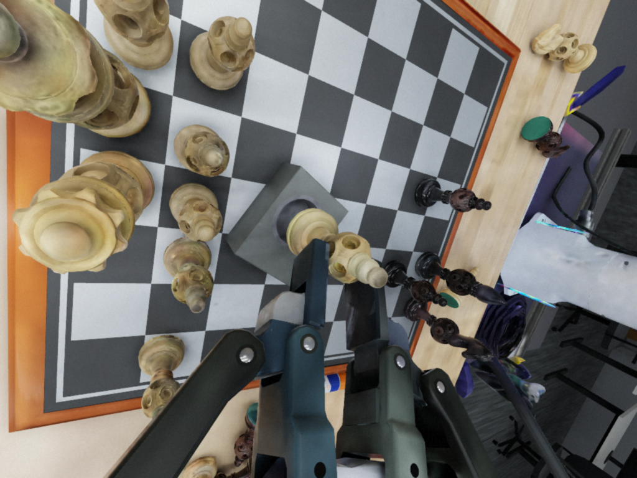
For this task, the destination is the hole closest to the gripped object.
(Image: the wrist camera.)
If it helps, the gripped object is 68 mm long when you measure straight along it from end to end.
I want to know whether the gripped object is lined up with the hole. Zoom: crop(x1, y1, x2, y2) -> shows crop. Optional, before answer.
crop(230, 110, 440, 320)
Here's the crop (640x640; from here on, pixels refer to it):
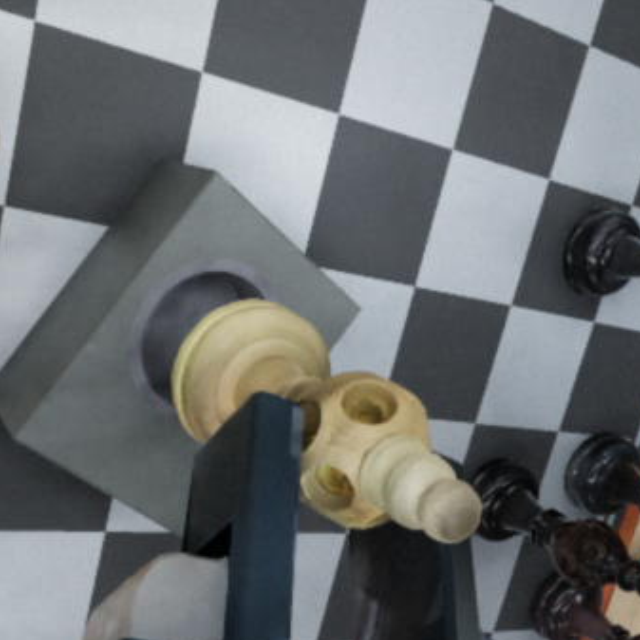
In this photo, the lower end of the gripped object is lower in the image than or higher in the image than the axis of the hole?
Higher
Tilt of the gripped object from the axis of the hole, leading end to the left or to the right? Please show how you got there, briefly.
Leading end at (242, 375)
50 mm back along its center line: (389, 469)
If it were straight, that would be at (404, 481)
The difference has a component of 15.6 px to the left
At about 6.32 px/mm, that's 15.6 / 6.32 = 2.5 mm
Its tail end leans asin(2.5 / 50) = 3° that way, so its leading end points to the right
Answer: Right
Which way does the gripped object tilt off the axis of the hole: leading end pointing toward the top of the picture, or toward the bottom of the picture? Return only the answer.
Down
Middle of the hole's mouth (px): (210, 343)
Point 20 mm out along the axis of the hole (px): (250, 369)
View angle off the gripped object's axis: 28°
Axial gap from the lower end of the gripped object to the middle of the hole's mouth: 31.5 mm
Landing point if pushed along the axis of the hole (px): (178, 332)
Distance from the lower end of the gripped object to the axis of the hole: 8.1 mm
